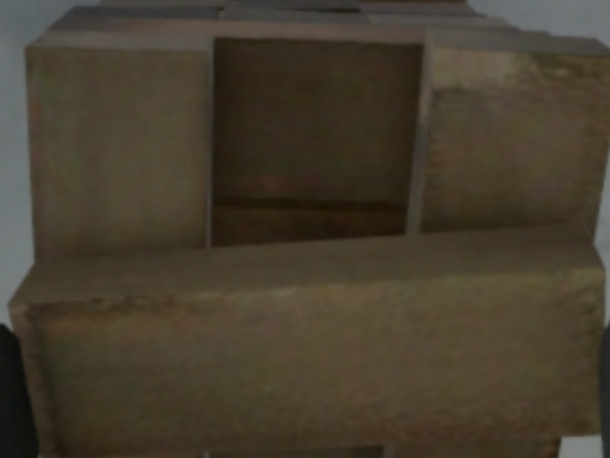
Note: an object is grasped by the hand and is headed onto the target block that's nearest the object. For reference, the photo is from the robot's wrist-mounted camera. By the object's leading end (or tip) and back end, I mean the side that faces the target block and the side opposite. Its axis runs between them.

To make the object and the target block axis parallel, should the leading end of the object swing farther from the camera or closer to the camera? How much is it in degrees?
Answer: Farther, 2°
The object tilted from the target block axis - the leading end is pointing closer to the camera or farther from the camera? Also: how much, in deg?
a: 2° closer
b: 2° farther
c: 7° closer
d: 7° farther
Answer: a
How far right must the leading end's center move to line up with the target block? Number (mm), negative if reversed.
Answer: -0.3
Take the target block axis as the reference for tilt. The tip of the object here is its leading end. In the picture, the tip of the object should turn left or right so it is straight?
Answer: left
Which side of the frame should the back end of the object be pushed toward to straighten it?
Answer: Right
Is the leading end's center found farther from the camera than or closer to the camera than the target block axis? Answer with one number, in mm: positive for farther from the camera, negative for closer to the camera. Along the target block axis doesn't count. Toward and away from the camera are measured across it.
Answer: -1.5
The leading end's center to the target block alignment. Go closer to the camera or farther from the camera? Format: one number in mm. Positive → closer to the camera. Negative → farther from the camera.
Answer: -1.5
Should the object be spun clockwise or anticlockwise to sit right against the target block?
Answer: clockwise
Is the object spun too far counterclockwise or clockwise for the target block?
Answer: Counterclockwise
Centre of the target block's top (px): [304, 282]
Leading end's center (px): [309, 319]
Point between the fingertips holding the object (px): [300, 331]
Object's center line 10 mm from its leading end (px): [305, 358]
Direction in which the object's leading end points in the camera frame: [0.09, -0.38, 0.92]
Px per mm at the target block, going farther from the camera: 6.4
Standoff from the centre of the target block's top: 15.5 mm
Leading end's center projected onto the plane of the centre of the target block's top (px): [306, 273]
